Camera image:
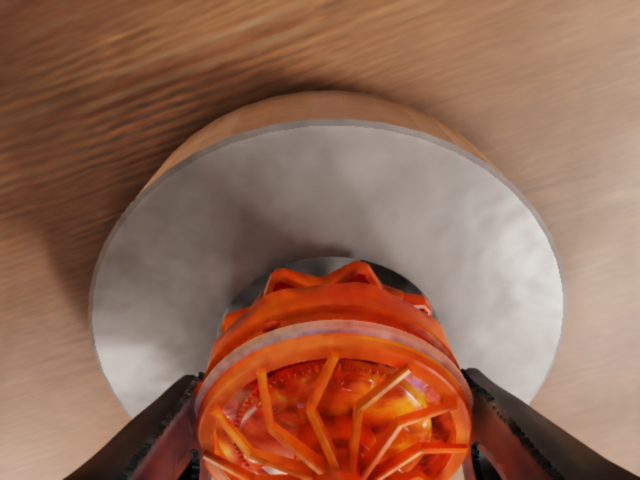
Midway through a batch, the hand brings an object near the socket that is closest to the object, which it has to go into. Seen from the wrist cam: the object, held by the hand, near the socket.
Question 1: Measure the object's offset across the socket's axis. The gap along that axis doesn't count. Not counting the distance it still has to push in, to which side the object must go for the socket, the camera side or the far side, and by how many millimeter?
To the far side, 3.8 mm.
